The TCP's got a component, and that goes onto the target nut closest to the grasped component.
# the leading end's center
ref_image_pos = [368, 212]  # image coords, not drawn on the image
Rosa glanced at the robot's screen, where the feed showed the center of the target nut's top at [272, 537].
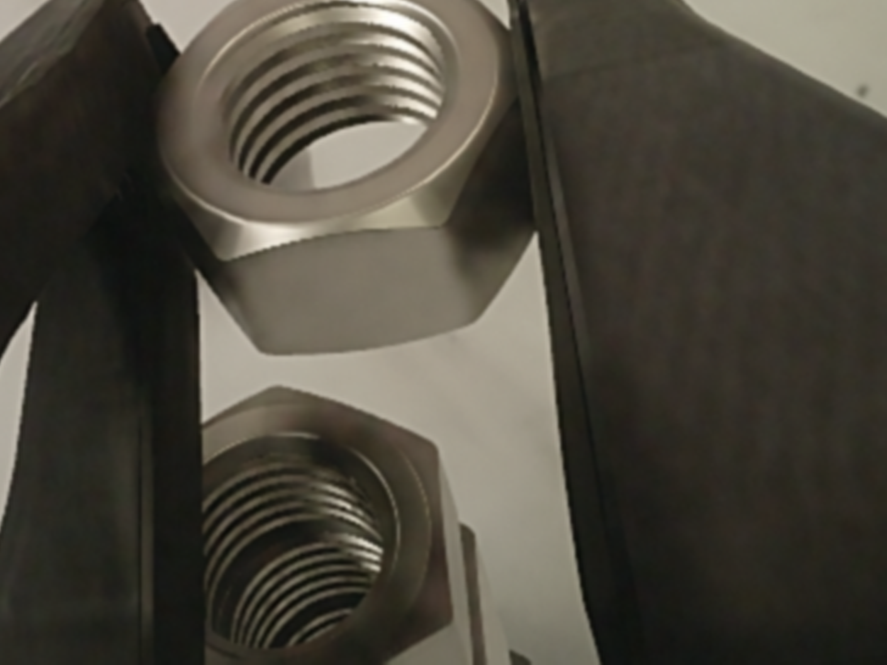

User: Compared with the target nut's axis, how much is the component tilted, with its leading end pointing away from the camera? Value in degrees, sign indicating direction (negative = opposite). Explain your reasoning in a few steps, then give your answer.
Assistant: Leading end at [368, 212]
10 mm back along its center line: [332, 111]
If it were straight, that would be at [337, 117]
The difference has a component of 7.8 px farther from the camera
At about 11.81 px/mm, that's 7.8 / 11.81 = 0.7 mm
Its rear end leans asin(0.7 / 10) = 4° that way, so its leading end points closer to the camera
=> -4

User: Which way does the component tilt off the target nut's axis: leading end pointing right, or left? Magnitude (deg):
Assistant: Right, 1 degree

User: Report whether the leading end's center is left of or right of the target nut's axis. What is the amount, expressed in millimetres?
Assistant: Right, 14.3 mm

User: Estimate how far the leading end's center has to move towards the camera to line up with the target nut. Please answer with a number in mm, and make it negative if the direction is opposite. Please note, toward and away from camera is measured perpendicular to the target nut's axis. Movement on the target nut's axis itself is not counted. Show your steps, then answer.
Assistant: Leading end at [368, 212], target nut at [272, 537]
Gap along the axis ≈ 16.3 mm
Pushed straight on, it lands at [411, 344]
Its miss has a component of 126.3 px farther from the camera
Scale that way ≈ 12.08 px/mm
Offset = 126.3 / 12.08 = 10.5 mm
=> 10.5
